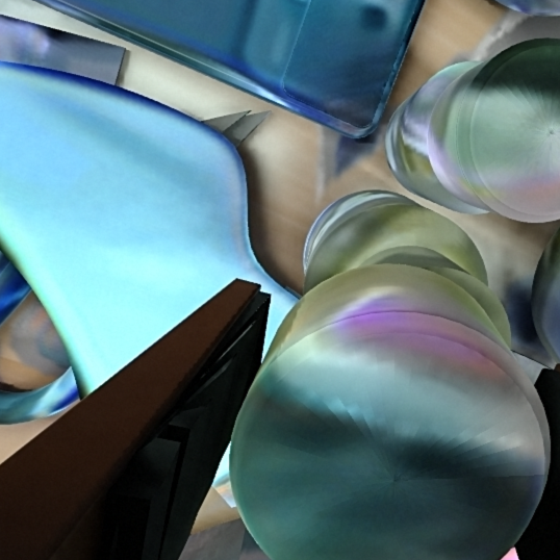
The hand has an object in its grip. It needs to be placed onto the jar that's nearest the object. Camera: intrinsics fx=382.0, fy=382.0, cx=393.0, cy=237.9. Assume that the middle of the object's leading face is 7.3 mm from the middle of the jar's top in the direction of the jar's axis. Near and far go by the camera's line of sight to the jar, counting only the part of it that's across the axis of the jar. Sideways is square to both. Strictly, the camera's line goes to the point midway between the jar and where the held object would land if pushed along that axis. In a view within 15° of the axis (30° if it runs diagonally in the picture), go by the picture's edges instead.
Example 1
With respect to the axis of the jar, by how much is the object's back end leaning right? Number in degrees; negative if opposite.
-7.9
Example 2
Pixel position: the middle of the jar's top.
[431, 350]
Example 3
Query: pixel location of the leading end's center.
[386, 384]
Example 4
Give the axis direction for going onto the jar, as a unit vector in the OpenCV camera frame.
[-0.19, -0.19, 0.96]
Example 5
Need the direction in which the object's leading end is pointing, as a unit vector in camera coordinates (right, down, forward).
[-0.05, -0.21, 0.98]
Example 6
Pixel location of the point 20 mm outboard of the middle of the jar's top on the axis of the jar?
[465, 407]
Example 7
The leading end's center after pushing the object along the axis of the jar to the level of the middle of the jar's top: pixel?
[380, 364]
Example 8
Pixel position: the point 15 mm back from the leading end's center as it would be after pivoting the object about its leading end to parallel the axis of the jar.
[403, 437]
